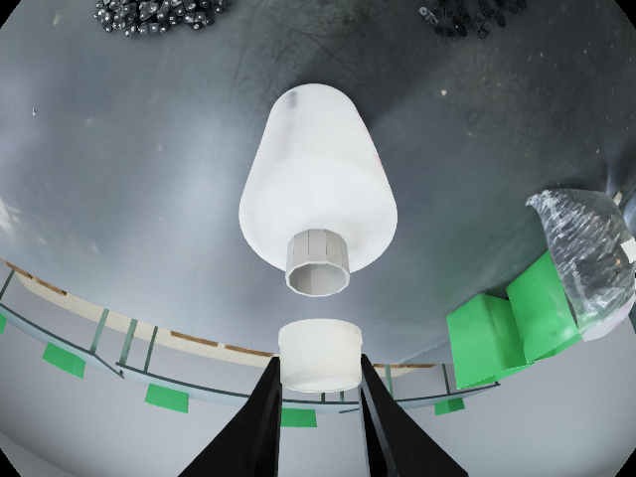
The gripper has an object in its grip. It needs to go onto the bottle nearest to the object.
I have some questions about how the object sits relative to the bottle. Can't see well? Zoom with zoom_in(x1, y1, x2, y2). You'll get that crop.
zoom_in(240, 240, 460, 460)
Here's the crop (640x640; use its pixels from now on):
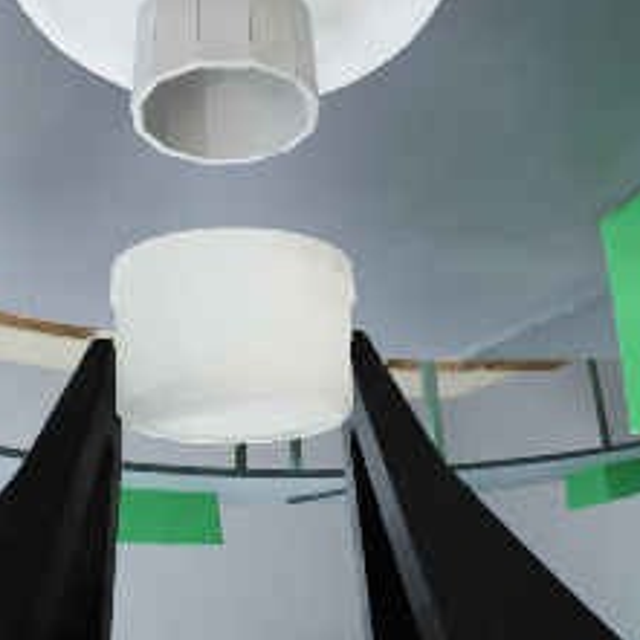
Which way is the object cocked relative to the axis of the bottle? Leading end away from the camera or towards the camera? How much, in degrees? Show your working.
Leading end at (232, 275)
20 mm back along its center line: (236, 388)
If it were straight, that would be at (234, 390)
The difference has a component of 1.2 px towards the camera
At about 1.37 px/mm, that's 1.2 / 1.37 = 0.9 mm
Its tail end leans asin(0.9 / 20) = 3° that way, so its leading end points away from the camera
Final answer: 3° away
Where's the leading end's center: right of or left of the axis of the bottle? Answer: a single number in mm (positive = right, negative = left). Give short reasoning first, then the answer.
Leading end at (232, 275), bottle at (225, 117)
Gap along the axis ≈ 23.8 mm
Pushed straight on, it lands at (230, 155)
Its miss has a component of 4.5 px right
Scale that way ≈ 5.67 px/mm
Offset = 4.5 / 5.67 = 0.8 mm
Final answer: 0.8
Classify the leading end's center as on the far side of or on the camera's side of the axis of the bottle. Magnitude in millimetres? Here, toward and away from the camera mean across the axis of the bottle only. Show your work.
Leading end at (232, 275), bottle at (225, 117)
Gap along the axis ≈ 23.8 mm
Pushed straight on, it lands at (230, 155)
Its miss has a component of 37.8 px away from the camera
Scale that way ≈ 2.97 px/mm
Offset = 37.8 / 2.97 = 12.7 mm
Final answer: 12.7 mm to the far side
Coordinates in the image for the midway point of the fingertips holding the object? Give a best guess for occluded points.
(229, 356)
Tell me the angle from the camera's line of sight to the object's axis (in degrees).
66
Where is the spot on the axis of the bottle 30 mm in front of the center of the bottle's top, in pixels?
(227, 282)
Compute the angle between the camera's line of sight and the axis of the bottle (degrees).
57
